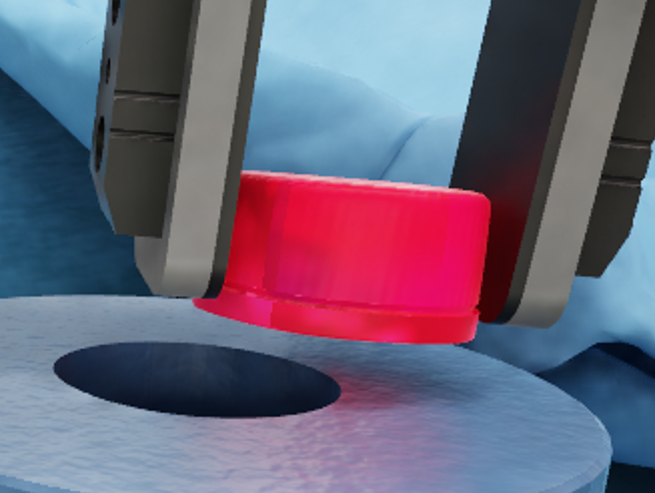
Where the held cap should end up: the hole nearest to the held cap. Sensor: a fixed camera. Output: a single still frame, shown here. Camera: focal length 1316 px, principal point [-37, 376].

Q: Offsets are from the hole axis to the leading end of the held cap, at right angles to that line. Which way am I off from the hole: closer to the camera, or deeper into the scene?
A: Deeper into the scene.

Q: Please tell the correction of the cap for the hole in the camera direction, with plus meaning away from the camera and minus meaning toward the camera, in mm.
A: -5 mm

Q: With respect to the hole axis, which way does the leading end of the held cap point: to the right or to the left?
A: left

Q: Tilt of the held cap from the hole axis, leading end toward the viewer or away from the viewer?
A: toward

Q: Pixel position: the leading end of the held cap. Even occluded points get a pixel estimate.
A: [329, 321]

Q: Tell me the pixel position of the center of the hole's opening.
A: [195, 376]

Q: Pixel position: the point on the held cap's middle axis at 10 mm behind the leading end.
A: [342, 234]

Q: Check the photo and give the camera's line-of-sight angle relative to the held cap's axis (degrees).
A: 83

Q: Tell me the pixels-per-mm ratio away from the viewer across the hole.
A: 2.3

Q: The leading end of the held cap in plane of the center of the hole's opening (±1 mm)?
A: no

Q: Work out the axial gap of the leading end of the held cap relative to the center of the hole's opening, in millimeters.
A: 7

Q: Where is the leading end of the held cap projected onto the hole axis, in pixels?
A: [200, 317]

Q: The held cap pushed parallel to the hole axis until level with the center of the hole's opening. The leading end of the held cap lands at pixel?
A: [322, 378]
